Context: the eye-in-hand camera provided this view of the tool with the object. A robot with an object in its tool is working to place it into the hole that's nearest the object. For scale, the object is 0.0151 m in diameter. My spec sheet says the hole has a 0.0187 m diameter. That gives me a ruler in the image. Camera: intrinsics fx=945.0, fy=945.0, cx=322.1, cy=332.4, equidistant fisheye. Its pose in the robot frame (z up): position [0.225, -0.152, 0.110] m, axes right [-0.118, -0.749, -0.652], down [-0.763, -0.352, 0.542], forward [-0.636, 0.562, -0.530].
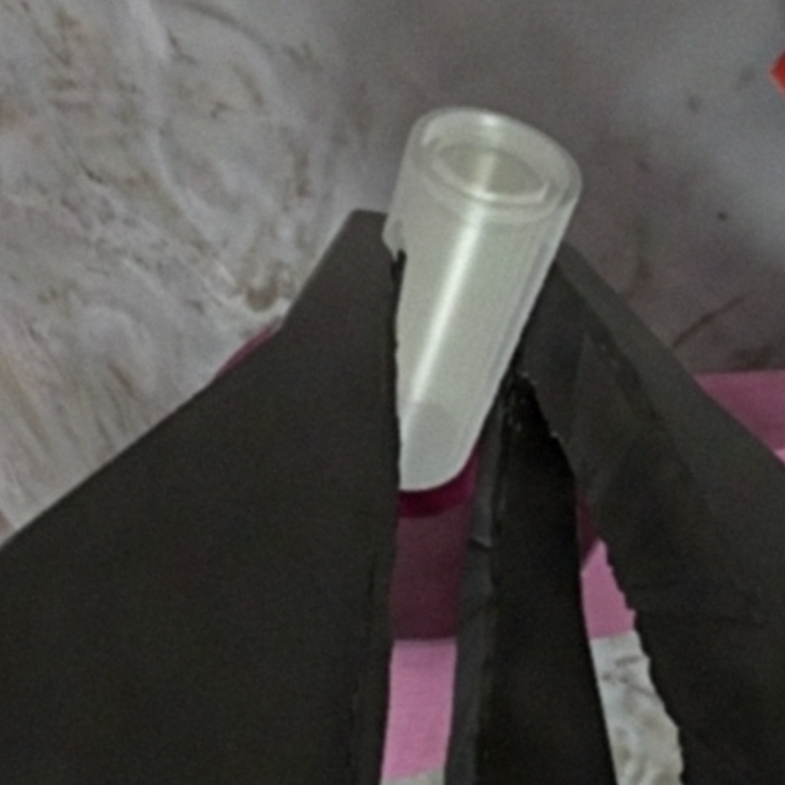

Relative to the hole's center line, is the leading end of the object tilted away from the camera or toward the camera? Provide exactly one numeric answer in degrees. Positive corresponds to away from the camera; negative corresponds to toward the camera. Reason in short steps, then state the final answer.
If it were straight, the object would be seen about 38° from end-on
It's seen about 40° from end-on
Its rear end leans 40 - 38 = 2° away from the camera, so its leading end points toward the camera
=> -2
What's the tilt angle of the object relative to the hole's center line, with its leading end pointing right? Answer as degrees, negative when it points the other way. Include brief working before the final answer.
Leading end at [401, 432]
30 mm back along its center line: [475, 215]
If it were straight, that would be at [431, 215]
The difference has a component of 43.8 px right
At about 11.78 px/mm, that's 43.8 / 11.78 = 3.7 mm
Its rear end leans asin(3.7 / 30) = 7° that way, so its leading end points left
=> -7
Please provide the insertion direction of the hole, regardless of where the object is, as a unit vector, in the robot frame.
[-0.98, 0.19, 0.00]
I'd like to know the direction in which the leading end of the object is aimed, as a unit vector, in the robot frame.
[-0.96, 0.27, 0.10]
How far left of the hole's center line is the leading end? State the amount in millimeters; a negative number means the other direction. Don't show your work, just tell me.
0.4
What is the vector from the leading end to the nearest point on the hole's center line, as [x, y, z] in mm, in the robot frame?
[-0.1, -0.3, -0.2]
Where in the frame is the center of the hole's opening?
[403, 446]
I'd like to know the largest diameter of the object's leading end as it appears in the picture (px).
140 px
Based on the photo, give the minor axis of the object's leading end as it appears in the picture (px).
107 px
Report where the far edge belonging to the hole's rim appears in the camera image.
[412, 381]
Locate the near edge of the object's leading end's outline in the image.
[393, 488]
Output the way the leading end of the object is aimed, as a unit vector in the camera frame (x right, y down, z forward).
[-0.15, 0.69, 0.71]
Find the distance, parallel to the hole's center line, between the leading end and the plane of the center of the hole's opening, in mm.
2.3 mm
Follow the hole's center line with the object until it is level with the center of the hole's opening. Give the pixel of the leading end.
[400, 445]
